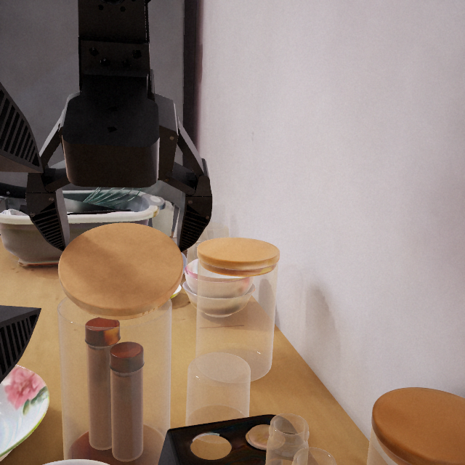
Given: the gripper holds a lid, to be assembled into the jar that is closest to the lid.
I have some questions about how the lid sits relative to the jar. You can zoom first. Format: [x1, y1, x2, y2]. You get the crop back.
[50, 160, 280, 390]
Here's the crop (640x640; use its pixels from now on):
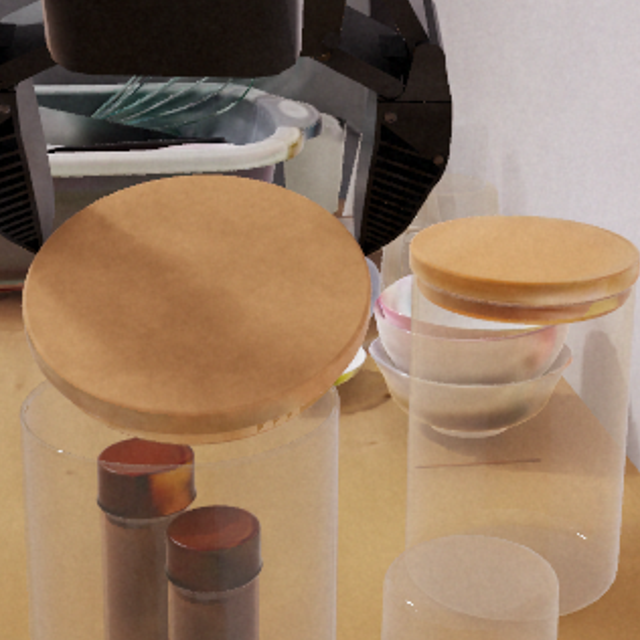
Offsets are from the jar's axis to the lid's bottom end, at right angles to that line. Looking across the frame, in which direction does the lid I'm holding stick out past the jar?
To the right.
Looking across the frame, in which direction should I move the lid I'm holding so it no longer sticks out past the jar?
To the left.
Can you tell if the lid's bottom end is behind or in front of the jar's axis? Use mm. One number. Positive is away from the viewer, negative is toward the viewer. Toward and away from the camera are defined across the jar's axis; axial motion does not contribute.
-10
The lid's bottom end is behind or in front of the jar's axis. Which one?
in front
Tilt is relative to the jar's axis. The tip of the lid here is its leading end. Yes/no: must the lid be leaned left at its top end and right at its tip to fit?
no
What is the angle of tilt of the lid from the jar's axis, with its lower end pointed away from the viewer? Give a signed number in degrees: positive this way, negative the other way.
+26.7
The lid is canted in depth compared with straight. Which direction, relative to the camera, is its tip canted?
Away from the camera
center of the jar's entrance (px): (183, 400)
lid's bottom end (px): (203, 329)
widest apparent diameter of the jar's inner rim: 311 px
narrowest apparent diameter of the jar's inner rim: 117 px
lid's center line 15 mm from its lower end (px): (201, 295)
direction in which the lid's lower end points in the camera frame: [-0.10, 0.75, 0.65]
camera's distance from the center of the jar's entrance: 46.0 cm
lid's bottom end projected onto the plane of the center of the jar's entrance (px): (204, 411)
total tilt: 26.8°
